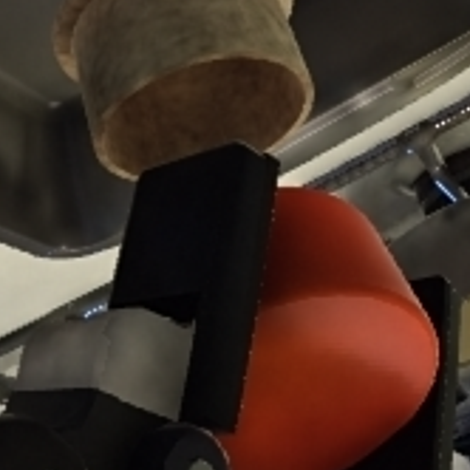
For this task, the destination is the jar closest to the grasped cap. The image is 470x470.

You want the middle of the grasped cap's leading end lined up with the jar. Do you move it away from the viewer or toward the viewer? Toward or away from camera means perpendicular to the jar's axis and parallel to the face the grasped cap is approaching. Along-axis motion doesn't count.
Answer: toward
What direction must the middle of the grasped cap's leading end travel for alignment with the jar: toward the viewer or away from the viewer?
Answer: toward
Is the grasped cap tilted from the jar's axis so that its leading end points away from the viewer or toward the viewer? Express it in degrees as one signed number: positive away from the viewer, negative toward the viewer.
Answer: 24
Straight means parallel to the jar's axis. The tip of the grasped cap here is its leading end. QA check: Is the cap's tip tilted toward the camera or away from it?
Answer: The tip is tilted 24° away from the camera.
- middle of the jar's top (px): (205, 124)
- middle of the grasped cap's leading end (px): (252, 297)
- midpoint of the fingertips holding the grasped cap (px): (315, 227)
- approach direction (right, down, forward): [-0.29, -0.79, 0.55]
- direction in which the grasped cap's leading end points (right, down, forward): [-0.31, -0.48, 0.82]
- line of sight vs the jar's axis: 59°
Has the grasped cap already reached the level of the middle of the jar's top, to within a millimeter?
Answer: no
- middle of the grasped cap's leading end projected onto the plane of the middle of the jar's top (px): (202, 132)
